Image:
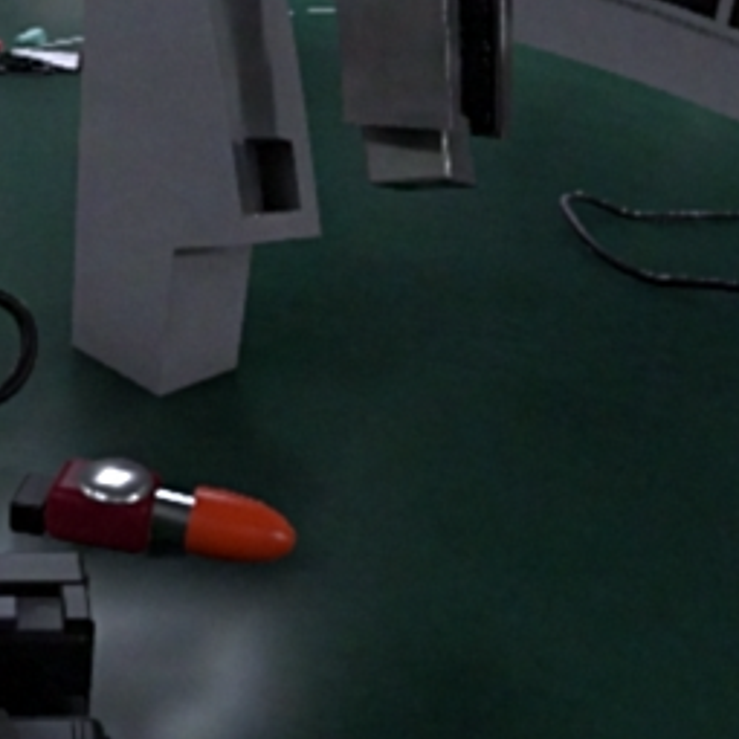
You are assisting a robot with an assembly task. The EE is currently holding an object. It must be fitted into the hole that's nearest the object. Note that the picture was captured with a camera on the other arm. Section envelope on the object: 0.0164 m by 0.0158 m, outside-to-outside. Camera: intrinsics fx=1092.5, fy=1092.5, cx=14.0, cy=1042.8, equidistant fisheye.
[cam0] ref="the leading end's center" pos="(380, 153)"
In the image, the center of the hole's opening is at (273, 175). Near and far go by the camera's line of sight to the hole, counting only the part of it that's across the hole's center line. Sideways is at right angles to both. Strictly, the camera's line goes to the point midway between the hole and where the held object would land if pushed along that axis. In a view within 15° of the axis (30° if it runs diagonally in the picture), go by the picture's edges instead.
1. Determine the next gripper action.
Tilt the object's rear end 3.9° toward the bottom of the picture and 4.2° toward the viewer, pivoting on its leading end. Roll it 5.2° anticlockwise, as seen from its rear end. Move the object 0.004 m toward the bottom of the picture and 0.005 m away from the viewer. Then slide it straight in.
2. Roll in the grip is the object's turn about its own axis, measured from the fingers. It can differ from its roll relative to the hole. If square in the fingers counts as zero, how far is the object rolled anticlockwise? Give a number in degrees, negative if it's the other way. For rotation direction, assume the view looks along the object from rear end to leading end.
-4.5
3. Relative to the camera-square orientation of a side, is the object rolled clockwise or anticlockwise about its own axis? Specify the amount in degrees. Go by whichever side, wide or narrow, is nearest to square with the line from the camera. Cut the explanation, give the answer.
clockwise, 9.3°
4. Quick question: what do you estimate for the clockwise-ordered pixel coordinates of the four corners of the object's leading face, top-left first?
(357, 112), (393, 123), (402, 192), (367, 185)
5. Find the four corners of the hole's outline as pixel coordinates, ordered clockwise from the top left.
(243, 137), (292, 137), (301, 212), (254, 215)
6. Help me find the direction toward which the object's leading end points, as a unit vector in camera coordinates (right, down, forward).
[-0.71, -0.31, 0.63]
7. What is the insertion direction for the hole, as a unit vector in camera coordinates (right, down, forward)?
[-0.68, -0.41, 0.61]
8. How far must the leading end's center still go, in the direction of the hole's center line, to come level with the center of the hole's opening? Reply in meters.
0.030 m
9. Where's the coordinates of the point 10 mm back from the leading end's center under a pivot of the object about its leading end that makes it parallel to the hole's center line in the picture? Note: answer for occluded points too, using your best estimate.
(425, 152)
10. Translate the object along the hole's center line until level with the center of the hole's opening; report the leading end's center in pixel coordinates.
(258, 160)
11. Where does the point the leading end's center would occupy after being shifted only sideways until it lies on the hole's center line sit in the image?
(395, 170)
